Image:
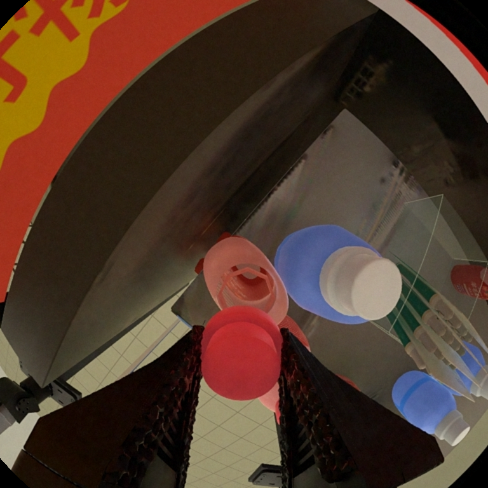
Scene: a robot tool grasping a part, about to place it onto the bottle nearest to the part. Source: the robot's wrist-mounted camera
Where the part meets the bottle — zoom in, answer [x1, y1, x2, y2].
[150, 220, 330, 400]
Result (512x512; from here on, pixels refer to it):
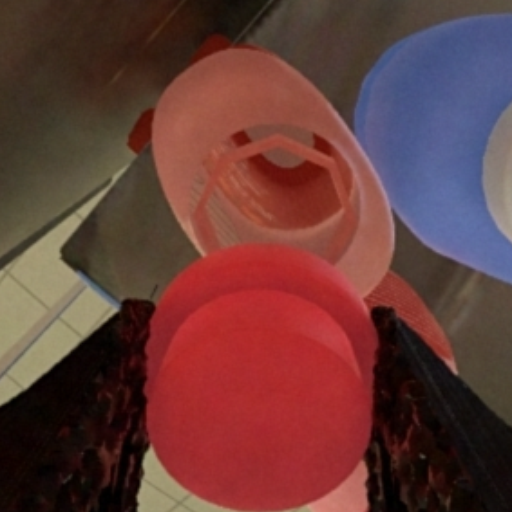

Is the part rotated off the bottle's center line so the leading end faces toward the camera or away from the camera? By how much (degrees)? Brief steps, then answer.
If it were straight, the part would be seen about 26° from end-on
It's seen about 23° from end-on
Its rear end leans 26 - 23 = 3° toward the camera, so its leading end points away from the camera
Answer: 3° away

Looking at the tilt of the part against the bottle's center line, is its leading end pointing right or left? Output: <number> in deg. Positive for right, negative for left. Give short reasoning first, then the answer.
Leading end at (261, 350)
20 mm back along its center line: (259, 406)
If it were straight, that would be at (258, 414)
The difference has a component of 0.5 px right
At about 7.65 px/mm, that's 0.5 / 7.65 = 0.1 mm
Its rear end leans asin(0.1 / 20) = 0° that way
Answer: 0

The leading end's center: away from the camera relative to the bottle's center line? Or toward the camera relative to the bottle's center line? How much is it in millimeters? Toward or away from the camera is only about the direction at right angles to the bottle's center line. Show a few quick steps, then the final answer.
Leading end at (261, 350), bottle at (274, 218)
Gap along the axis ≈ 21.9 mm
Pushed straight on, it lands at (263, 300)
Its miss has a component of 82.3 px away from the camera
Scale that way ≈ 4.93 px/mm
Offset = 82.3 / 4.93 = 16.7 mm
Answer: 16.7 mm away

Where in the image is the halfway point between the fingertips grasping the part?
(262, 336)

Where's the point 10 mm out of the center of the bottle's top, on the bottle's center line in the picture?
(274, 233)

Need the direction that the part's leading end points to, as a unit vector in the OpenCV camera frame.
[0.00, 0.05, 1.00]

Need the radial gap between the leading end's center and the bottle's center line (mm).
16.8
